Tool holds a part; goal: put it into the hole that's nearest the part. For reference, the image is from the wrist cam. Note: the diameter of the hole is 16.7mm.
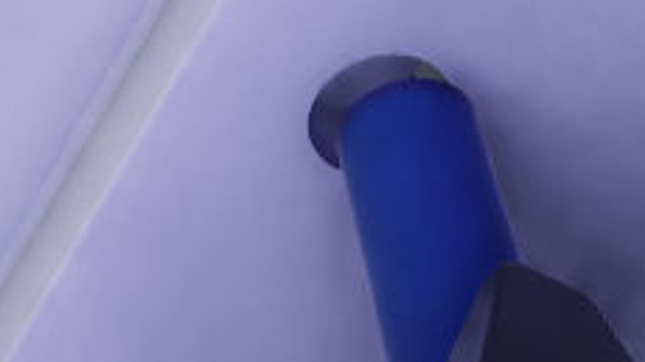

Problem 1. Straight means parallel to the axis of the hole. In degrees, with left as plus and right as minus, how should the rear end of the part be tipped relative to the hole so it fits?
-4°
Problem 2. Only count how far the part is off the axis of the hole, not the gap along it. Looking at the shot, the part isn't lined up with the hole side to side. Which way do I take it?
Left
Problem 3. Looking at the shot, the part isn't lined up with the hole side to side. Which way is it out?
Right
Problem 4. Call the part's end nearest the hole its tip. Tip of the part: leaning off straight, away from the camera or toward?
Toward
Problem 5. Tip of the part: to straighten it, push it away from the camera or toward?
Away
